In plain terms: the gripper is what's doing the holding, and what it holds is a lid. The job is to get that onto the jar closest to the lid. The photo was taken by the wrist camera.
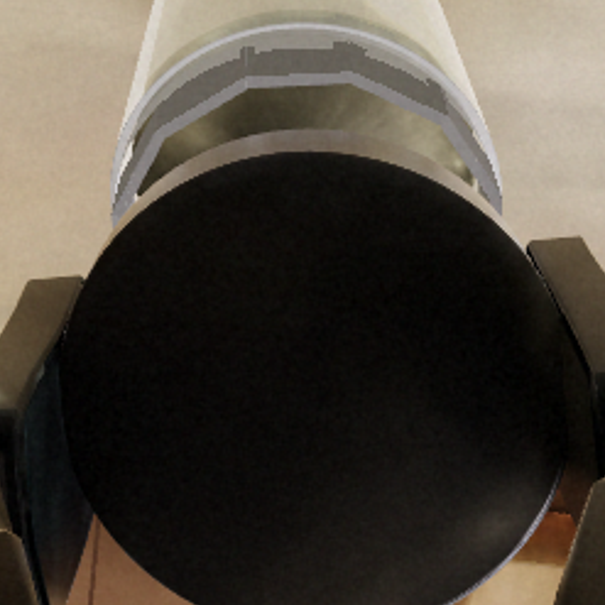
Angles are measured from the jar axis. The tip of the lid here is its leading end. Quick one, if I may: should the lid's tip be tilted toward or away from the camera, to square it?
Toward
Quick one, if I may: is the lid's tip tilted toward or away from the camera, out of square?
Away
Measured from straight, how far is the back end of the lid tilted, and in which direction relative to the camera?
14°, toward the camera
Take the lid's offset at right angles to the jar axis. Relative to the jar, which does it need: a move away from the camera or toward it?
toward
